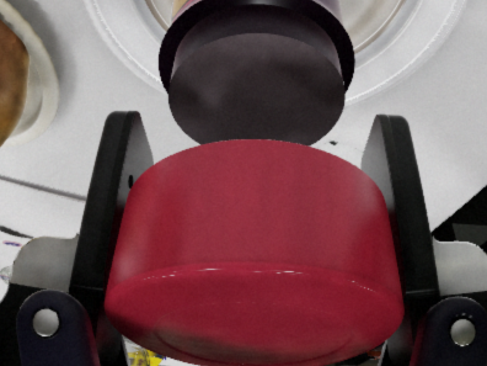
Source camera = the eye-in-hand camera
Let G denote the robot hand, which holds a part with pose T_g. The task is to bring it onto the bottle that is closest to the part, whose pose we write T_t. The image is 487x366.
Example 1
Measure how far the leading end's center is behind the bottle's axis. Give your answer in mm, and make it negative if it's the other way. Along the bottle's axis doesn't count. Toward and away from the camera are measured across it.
0
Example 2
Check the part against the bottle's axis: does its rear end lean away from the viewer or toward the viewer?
toward
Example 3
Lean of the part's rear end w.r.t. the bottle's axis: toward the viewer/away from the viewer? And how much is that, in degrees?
5.4° toward
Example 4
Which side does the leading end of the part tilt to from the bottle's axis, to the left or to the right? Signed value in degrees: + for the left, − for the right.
-1.5
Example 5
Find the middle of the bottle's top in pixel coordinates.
(256, 105)
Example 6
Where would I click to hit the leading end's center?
(256, 229)
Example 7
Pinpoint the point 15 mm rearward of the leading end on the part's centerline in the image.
(254, 301)
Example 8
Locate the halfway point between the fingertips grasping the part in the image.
(257, 129)
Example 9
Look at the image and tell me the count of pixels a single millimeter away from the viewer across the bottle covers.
2.9
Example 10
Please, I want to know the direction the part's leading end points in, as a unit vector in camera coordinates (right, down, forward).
[0.01, -0.65, 0.76]
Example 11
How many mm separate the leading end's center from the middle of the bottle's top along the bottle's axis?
33 mm
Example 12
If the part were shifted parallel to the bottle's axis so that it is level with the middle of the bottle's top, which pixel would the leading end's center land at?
(255, 104)
